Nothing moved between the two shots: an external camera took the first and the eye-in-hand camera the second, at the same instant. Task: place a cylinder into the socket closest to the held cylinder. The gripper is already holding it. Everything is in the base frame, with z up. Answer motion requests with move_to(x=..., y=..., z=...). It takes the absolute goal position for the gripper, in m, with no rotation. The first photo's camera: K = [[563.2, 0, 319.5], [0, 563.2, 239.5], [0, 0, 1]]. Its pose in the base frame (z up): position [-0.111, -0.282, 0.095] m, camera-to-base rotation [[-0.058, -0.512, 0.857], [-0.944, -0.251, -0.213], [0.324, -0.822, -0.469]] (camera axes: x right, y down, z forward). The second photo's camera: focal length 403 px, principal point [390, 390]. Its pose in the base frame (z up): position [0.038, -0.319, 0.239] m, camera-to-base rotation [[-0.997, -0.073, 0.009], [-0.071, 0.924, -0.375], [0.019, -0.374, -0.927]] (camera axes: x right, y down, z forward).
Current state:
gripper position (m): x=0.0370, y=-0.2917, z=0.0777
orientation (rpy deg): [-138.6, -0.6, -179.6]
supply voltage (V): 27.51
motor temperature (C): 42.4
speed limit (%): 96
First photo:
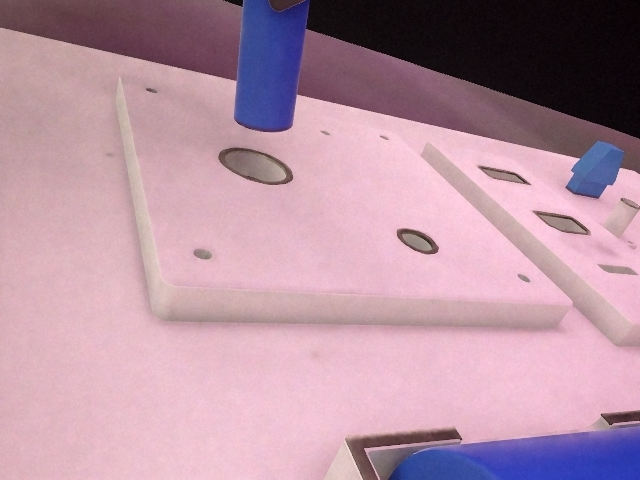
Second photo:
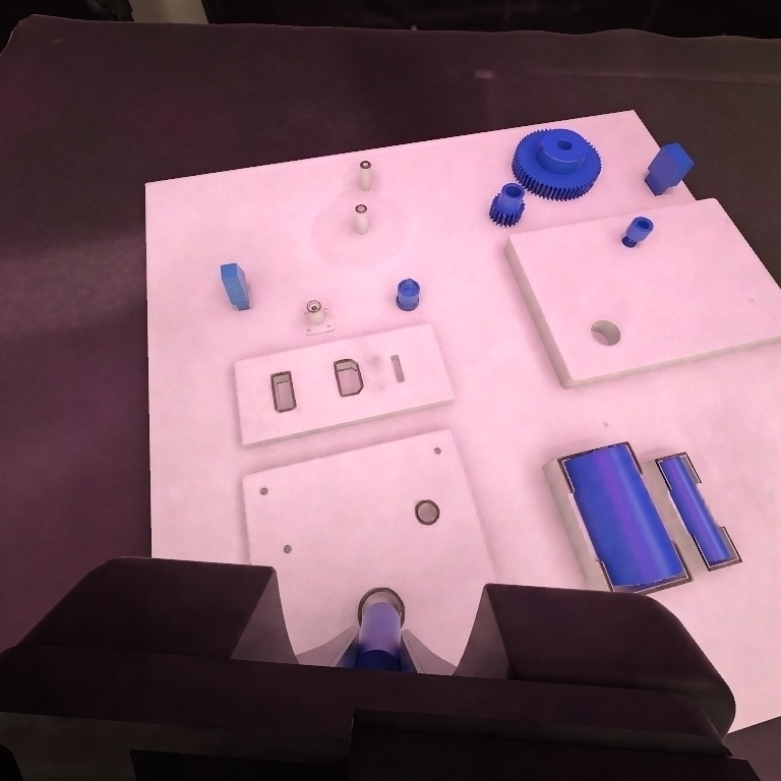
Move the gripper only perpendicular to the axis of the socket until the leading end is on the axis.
move_to(x=0.0370, y=-0.2934, z=0.0777)
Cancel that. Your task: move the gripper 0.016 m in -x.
move_to(x=0.0210, y=-0.2917, z=0.0777)
